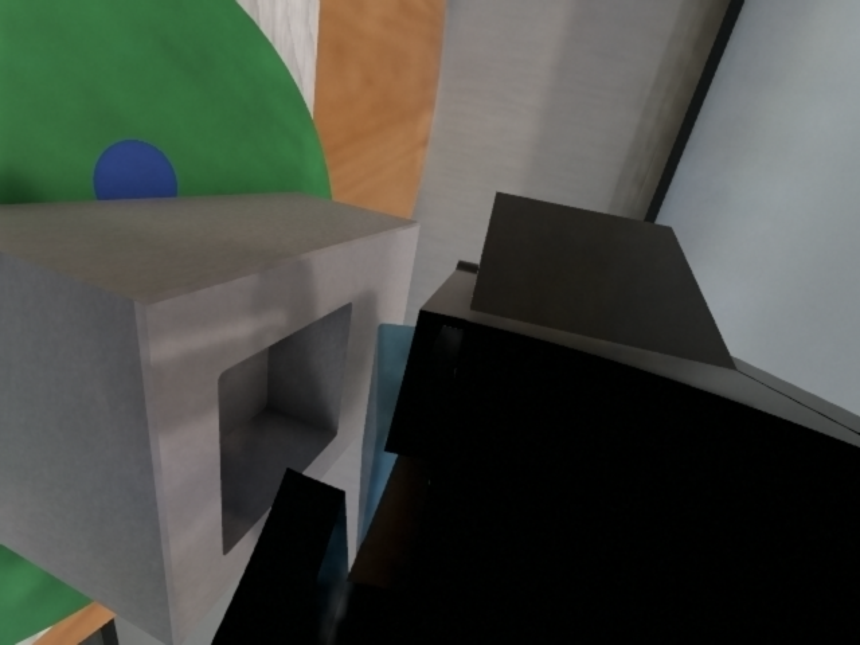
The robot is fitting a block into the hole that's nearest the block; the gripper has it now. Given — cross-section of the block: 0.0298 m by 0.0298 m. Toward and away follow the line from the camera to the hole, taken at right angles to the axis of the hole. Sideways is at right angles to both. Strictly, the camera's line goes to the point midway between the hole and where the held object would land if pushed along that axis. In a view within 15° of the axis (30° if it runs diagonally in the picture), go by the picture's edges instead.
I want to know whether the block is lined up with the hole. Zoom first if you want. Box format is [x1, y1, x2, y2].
[180, 195, 630, 645]
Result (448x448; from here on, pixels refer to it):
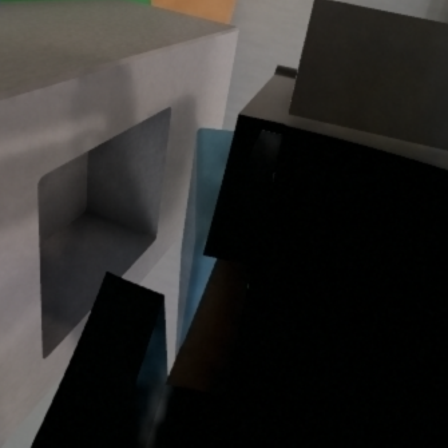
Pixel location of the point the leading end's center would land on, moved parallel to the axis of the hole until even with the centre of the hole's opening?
[125, 221]
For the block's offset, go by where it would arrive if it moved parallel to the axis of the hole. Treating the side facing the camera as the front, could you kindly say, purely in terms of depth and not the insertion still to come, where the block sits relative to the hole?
Behind it
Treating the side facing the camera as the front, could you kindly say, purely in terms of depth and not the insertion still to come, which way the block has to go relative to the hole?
Toward the front
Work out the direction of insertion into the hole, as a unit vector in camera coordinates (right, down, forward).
[-0.93, -0.29, 0.23]
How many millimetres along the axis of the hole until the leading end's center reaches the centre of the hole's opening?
11.7 mm
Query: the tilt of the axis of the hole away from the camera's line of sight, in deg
64
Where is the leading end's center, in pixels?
[186, 245]
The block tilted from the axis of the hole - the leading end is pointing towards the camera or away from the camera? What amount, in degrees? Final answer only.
19° towards
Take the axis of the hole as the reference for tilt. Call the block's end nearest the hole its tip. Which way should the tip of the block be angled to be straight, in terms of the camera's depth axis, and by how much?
Away from the camera, 19°
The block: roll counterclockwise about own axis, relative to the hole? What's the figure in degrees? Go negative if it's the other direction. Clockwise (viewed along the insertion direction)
3
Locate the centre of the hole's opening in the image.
[115, 218]
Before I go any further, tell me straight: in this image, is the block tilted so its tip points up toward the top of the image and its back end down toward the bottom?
No
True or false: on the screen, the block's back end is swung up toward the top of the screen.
True
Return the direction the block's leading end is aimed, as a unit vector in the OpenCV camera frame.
[-0.98, -0.11, -0.18]
